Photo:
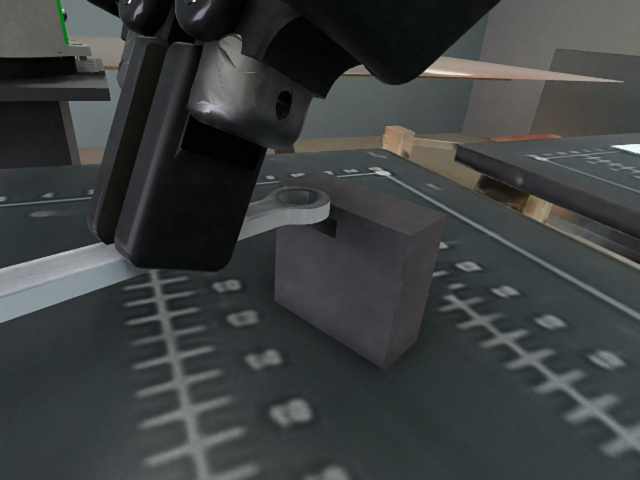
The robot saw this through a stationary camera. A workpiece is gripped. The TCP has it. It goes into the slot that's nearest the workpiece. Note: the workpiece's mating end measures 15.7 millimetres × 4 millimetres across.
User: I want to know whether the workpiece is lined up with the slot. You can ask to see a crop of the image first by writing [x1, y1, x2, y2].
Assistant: [230, 130, 400, 300]
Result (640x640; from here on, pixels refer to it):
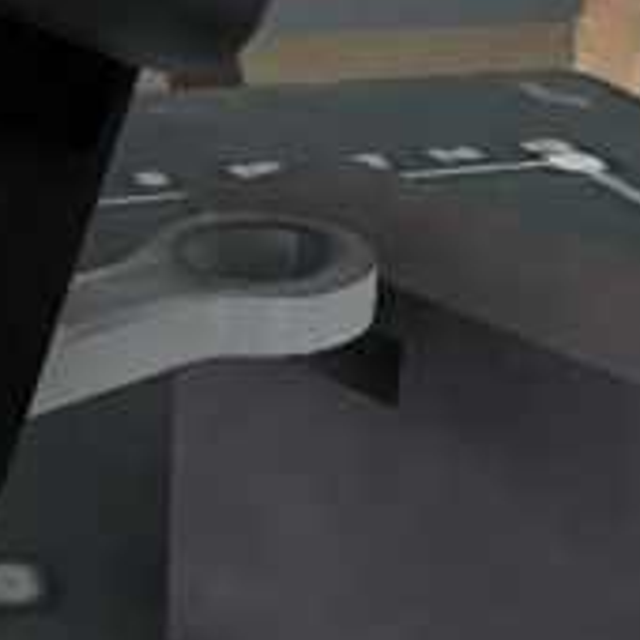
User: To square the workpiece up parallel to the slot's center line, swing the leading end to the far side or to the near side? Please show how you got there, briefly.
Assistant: Leading end at (342, 256)
20 mm back along its center line: (122, 322)
If it were straight, that would be at (136, 330)
The difference has a component of 10.7 px to the far side
At about 9.77 px/mm, that's 10.7 / 9.77 = 1.1 mm
Its tail end leans asin(1.1 / 20) = 3° that way, so its leading end points to the near side
=> Far side
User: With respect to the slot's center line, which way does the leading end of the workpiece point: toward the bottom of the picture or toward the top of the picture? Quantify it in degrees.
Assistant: Down, 2°
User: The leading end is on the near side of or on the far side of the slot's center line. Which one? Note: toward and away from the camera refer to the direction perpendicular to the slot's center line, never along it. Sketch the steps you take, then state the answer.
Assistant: Leading end at (342, 256), slot at (312, 338)
Gap along the axis ≈ 1.8 mm
Pushed straight in, it lands at (358, 250)
Its miss has a component of 74.8 px to the near side
Scale that way ≈ 9.53 px/mm
Offset = 74.8 / 9.53 = 7.8 mm
=> Near side
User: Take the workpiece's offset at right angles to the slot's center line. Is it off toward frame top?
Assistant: Yes
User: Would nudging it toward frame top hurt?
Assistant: Yes
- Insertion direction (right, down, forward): [0.65, -0.31, 0.69]
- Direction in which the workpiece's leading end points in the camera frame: [0.70, -0.28, 0.66]
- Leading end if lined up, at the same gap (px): (296, 344)
